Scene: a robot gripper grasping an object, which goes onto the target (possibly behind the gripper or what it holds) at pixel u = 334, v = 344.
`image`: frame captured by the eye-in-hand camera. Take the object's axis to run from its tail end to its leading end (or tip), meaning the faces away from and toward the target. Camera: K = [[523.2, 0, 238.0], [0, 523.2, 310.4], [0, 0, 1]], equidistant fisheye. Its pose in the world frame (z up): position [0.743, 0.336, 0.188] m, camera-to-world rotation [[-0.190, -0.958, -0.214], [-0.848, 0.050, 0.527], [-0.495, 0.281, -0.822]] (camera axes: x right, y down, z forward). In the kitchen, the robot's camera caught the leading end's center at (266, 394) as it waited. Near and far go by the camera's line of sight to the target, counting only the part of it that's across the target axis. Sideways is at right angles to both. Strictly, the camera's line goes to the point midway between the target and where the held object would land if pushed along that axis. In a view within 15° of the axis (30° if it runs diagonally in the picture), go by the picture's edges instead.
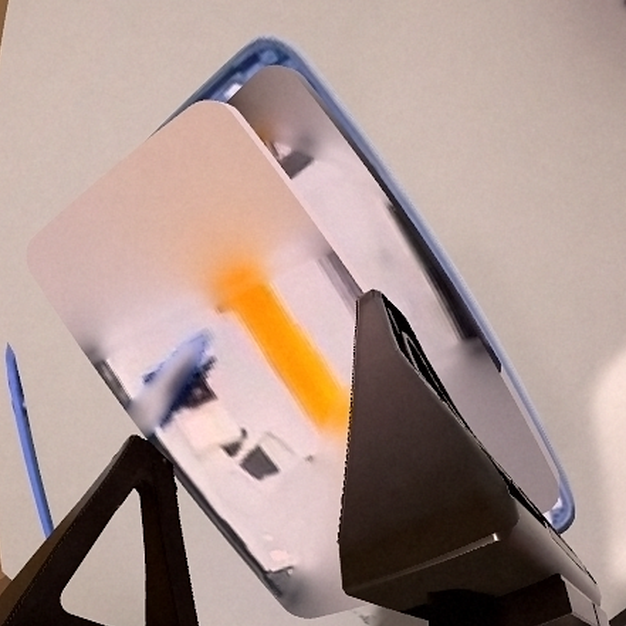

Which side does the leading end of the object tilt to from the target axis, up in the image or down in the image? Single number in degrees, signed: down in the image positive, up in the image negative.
-6
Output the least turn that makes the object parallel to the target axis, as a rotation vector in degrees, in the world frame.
[-9, 1, 0]
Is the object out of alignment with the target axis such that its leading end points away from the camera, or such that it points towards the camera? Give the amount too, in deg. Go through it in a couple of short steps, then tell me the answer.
If it were straight, the object would be seen about 38° from end-on
It's seen about 32° from end-on
Its tail end leans 38 - 32 = 6° towards the camera, so its leading end points away from the camera
So: 6° away
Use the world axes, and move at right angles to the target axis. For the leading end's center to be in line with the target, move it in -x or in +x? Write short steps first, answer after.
Move down in the image ≈ 2.8 mm, along [-0.78, -0.63, 0.00]
Move away from the camera ≈ -17.8 mm, along [-0.63, 0.78, 0.00]
x: 2.8 × -0.78 + -17.8 × -0.63 = 9.0 mm
So: +x
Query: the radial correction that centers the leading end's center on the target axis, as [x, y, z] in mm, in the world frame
[8.9, -15.7, 0.0]
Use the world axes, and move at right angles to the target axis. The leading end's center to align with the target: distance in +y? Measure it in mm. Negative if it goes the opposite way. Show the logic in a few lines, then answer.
Move down in the image ≈ 2.8 mm, along [-0.78, -0.63, 0.00]
Move away from the camera ≈ -17.8 mm, along [-0.63, 0.78, 0.00]
y: 2.8 × -0.63 + -17.8 × 0.78 = -15.6 mm
So: -15.6
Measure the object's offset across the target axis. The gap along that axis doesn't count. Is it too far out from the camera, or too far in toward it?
Too far out from the camera, 17.8 mm.
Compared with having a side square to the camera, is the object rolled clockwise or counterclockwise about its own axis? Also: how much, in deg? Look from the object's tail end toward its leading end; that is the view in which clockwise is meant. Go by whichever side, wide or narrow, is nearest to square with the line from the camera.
21° clockwise
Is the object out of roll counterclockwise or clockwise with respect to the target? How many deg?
1° counterclockwise
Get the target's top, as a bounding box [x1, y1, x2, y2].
[133, 70, 557, 554]
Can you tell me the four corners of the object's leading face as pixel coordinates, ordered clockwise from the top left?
(211, 71), (523, 537), (302, 611), (32, 252)
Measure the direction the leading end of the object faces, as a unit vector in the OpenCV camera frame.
[0.36, -0.29, 0.89]
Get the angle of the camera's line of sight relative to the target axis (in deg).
28
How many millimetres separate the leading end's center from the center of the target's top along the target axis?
14.7 mm
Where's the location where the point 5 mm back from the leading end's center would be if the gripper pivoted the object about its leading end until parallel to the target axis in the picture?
(258, 402)
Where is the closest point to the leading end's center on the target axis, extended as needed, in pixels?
(315, 363)
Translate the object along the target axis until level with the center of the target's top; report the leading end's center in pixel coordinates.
(289, 373)
